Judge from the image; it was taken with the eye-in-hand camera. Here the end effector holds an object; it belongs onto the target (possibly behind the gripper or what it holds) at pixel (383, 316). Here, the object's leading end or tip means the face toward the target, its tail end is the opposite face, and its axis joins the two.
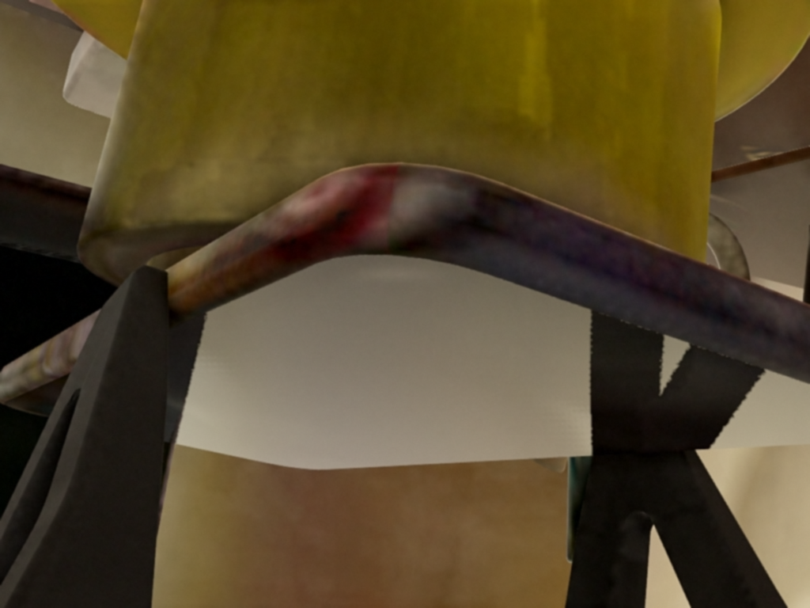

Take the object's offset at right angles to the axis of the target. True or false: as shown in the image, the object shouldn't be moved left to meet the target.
True

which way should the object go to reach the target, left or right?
right

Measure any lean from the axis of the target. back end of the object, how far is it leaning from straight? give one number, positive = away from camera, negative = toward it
-5°

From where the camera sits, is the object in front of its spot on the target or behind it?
behind
